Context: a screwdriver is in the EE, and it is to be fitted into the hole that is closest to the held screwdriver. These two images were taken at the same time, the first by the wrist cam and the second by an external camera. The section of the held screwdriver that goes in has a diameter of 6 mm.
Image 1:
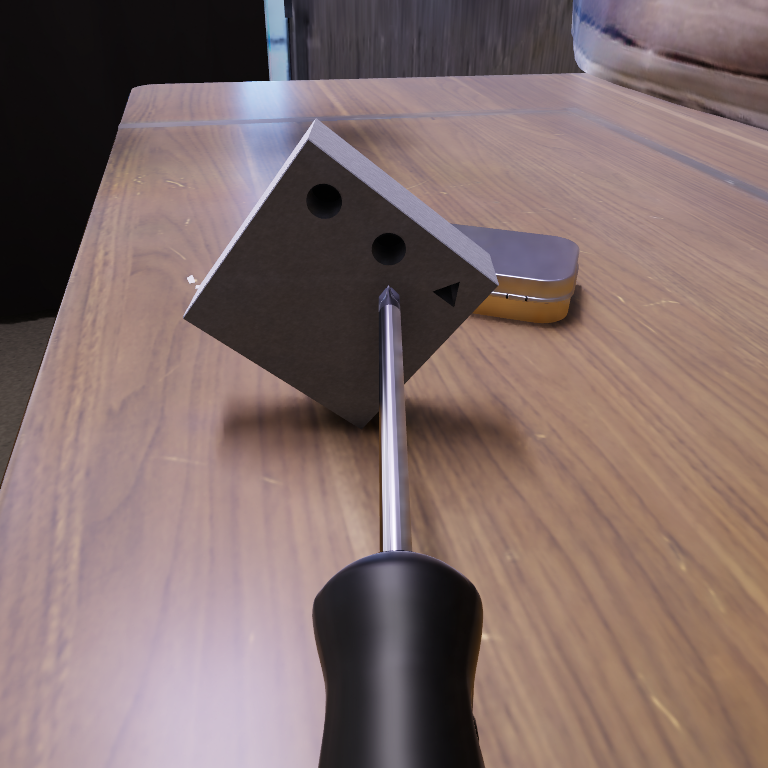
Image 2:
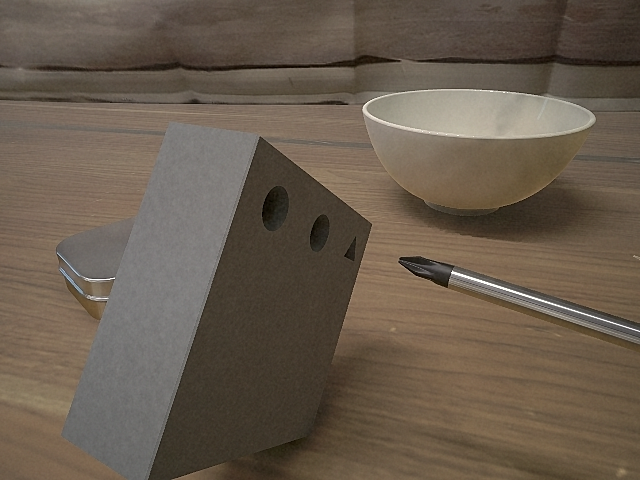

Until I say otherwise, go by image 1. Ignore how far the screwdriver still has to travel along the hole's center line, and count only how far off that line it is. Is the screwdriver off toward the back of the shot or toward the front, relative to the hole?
Toward the back
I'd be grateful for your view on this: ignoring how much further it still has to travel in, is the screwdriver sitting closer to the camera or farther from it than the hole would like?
farther
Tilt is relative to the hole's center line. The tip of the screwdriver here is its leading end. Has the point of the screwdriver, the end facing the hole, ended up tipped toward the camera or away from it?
Toward the camera
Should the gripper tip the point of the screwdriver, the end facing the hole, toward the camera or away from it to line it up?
Away from it
